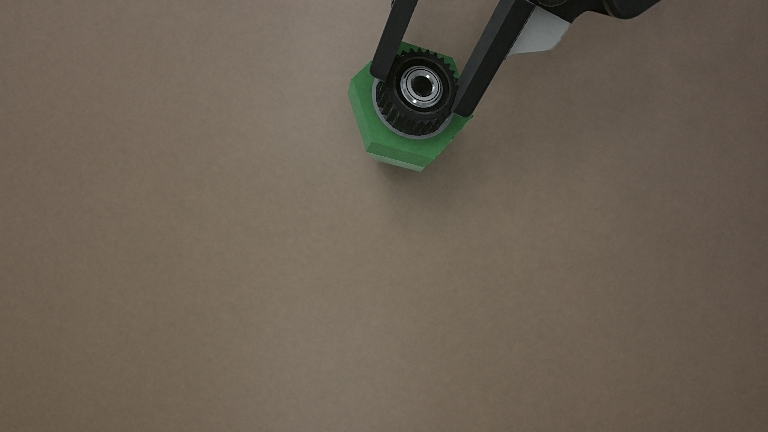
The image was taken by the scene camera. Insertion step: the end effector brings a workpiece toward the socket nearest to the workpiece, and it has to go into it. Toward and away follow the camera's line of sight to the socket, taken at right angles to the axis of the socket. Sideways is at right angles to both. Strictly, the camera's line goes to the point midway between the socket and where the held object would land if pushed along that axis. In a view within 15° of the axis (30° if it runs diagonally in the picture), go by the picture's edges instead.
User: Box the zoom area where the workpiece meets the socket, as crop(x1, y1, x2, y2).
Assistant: crop(320, 40, 460, 180)
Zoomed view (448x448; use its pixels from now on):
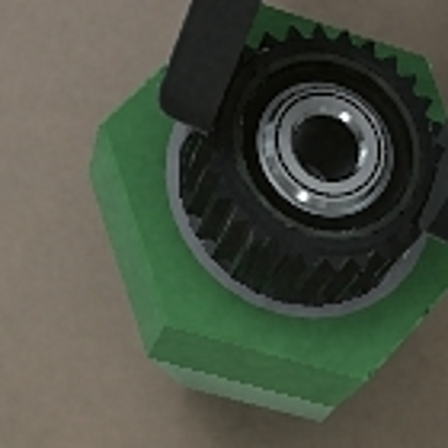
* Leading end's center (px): x=297, y=193
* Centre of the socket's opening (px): x=302, y=183
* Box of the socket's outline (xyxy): [178, 64, 421, 305]
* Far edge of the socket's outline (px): x=363, y=89
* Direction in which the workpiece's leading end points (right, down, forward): [-0.21, 0.13, 0.97]
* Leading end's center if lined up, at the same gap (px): x=308, y=175
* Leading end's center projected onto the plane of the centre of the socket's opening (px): x=292, y=201
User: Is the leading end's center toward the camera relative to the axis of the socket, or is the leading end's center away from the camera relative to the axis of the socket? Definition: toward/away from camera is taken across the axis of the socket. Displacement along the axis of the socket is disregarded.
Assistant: Toward
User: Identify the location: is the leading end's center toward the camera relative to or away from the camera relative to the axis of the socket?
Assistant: Toward
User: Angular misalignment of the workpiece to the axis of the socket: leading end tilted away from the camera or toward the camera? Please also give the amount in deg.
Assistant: 0 degrees
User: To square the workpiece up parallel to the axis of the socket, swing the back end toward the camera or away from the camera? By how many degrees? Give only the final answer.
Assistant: 0 degrees
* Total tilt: 0 degrees
